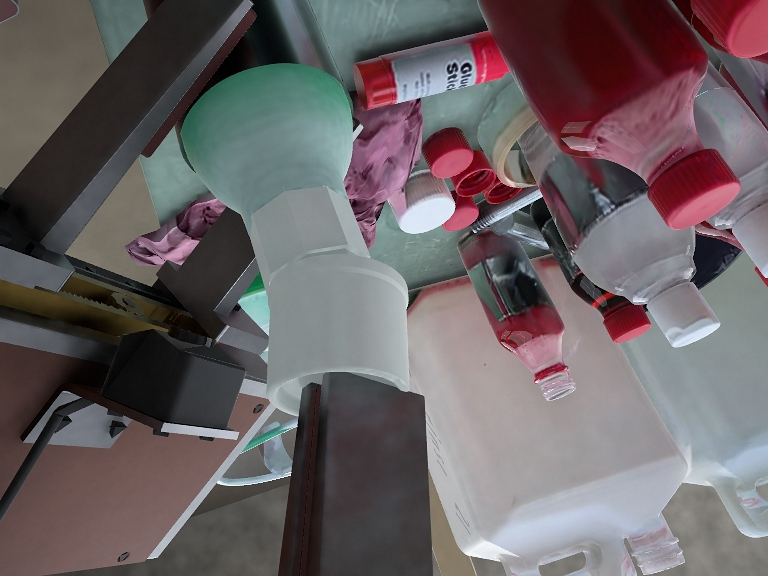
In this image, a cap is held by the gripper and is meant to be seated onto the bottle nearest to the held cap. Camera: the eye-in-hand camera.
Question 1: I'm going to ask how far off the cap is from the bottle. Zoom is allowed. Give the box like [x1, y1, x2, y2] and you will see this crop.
[170, 170, 450, 450]
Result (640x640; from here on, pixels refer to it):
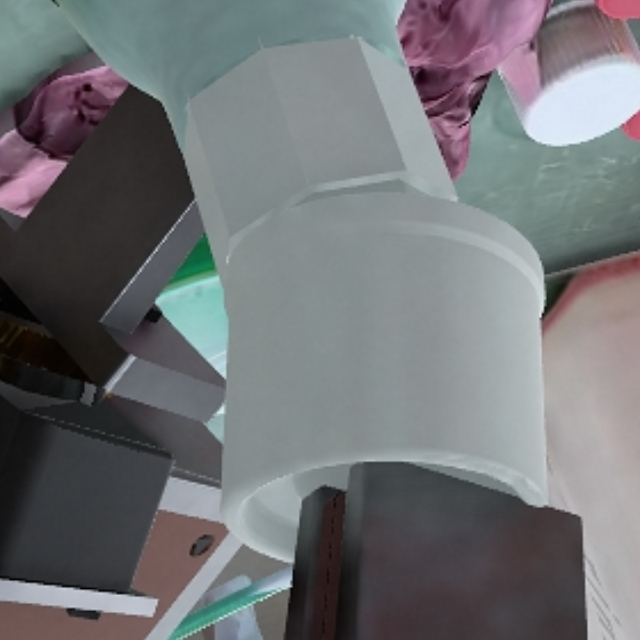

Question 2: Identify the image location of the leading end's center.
(385, 271)

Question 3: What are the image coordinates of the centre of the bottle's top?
(341, 243)

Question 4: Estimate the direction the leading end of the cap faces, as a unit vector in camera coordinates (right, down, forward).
[-0.04, -0.85, 0.52]

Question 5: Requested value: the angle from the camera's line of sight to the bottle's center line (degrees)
61.6°

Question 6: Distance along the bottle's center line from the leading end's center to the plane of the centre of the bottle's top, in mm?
6.6 mm

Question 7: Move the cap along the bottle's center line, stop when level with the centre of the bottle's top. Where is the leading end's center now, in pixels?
(365, 216)

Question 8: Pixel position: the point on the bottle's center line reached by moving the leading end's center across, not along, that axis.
(359, 298)

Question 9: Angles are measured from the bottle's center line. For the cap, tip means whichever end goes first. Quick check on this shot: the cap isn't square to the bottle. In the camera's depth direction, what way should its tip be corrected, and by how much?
Toward the camera, 5.8°

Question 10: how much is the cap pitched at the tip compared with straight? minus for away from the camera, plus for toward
-5.8°

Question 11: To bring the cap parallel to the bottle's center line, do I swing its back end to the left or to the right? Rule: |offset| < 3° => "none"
right

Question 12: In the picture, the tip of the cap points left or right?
right

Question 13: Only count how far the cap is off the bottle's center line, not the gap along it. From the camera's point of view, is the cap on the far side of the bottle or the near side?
The near side

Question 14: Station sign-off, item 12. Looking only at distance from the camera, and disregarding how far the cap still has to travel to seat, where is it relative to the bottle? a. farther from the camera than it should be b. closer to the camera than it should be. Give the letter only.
b

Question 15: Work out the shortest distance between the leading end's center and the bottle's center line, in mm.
4.9 mm
